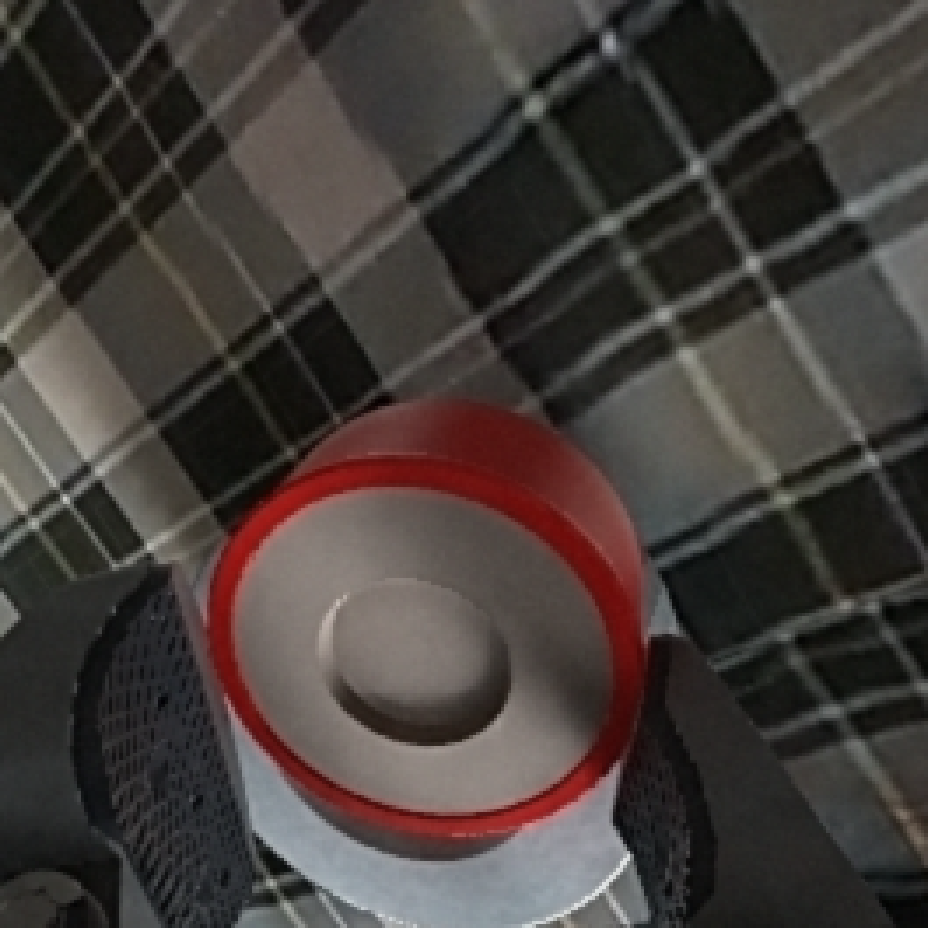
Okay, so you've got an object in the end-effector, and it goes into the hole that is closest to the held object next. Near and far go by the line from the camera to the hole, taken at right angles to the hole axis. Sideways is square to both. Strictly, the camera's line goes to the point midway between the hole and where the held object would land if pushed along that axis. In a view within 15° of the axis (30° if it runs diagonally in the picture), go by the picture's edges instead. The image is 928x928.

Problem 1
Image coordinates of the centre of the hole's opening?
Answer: (389, 730)
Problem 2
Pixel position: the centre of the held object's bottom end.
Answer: (449, 575)
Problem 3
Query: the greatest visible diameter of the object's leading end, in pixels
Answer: 367
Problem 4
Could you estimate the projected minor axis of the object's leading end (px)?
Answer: 319
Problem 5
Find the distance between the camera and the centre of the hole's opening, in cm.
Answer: 14.6 cm
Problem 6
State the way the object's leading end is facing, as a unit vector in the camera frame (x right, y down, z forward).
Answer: [0.28, -0.48, 0.83]
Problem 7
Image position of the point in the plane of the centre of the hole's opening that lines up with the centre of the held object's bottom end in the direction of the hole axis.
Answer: (459, 564)
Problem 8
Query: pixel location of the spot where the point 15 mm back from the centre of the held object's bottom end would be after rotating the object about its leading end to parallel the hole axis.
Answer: (410, 618)
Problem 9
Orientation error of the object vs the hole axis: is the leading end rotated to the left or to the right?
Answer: Left
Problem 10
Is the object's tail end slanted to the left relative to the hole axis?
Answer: No
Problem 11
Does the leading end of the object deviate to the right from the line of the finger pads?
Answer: Yes
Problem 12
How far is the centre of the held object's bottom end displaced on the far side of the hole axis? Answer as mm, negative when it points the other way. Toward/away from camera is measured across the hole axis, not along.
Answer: -33
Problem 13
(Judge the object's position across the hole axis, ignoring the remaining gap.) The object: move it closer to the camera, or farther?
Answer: Farther
